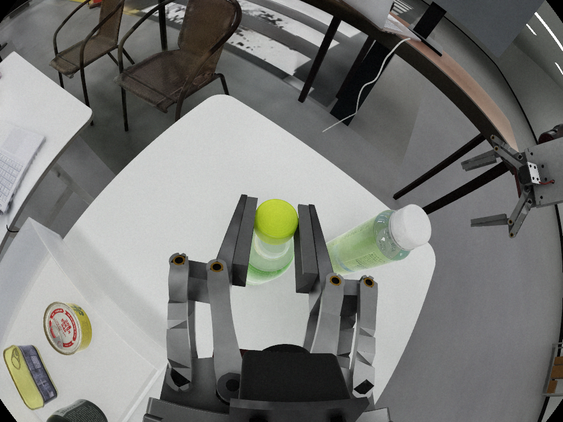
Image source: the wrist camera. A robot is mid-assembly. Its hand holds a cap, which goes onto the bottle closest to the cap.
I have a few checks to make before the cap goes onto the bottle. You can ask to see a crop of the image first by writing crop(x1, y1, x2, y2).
crop(230, 180, 330, 280)
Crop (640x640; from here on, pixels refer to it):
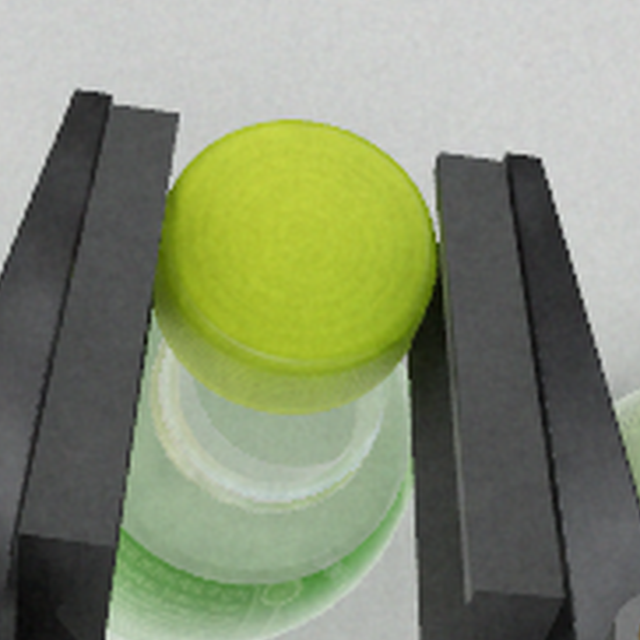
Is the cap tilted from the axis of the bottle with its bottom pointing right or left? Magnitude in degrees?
Right, 6°
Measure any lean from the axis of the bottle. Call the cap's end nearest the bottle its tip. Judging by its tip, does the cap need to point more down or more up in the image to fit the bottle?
up
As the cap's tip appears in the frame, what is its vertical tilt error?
Tip tilted down
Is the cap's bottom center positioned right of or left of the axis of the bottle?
Left
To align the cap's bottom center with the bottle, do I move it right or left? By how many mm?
Right, 5.4 mm
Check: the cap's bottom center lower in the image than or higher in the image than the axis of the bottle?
Higher
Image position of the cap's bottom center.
(286,286)
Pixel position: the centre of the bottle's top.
(293,366)
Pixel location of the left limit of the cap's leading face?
(150,281)
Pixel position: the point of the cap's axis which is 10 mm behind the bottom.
(297,248)
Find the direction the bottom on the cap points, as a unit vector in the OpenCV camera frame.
[-0.14, 0.45, 0.88]
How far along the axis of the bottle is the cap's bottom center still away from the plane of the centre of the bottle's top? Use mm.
21.1 mm
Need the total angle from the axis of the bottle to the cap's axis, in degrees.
8°
